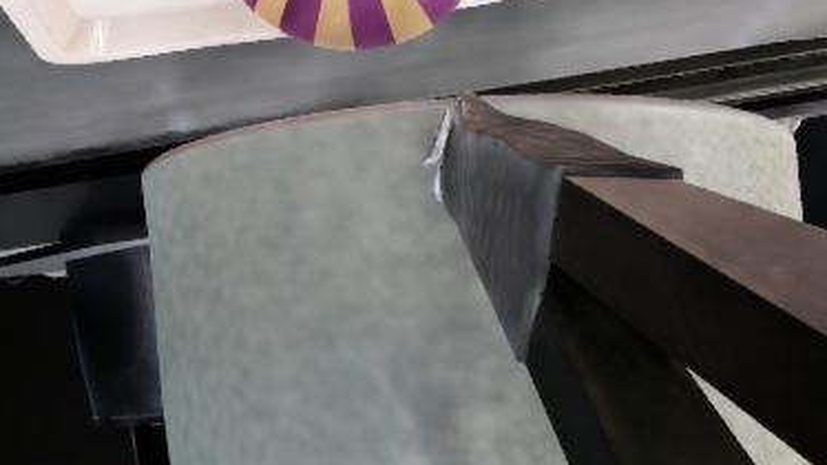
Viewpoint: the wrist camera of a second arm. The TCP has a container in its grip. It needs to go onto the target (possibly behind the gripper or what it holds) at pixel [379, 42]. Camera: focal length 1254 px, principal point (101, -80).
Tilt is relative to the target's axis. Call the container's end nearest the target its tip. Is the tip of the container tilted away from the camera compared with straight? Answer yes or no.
yes

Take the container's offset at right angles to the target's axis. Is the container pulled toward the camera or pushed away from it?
pushed

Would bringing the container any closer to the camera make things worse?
No

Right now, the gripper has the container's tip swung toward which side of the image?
Right

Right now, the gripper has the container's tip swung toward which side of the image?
Right

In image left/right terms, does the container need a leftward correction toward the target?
Yes

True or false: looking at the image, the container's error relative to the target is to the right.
True
